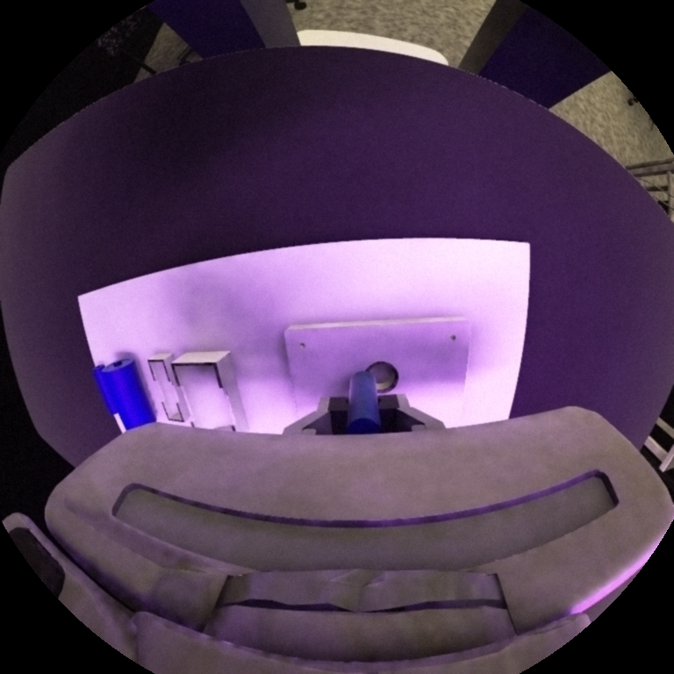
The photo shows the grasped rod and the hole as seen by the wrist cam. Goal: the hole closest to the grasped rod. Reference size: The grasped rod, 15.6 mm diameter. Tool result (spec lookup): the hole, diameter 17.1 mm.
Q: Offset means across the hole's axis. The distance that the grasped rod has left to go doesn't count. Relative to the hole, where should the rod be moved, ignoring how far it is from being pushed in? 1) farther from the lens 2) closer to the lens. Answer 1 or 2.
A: 2
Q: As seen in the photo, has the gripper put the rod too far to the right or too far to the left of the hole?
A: It has put it too far to the left.
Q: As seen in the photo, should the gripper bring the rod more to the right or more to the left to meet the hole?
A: It should bring it more to the right.
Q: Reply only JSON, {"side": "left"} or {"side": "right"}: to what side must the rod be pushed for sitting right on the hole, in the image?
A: {"side": "right"}
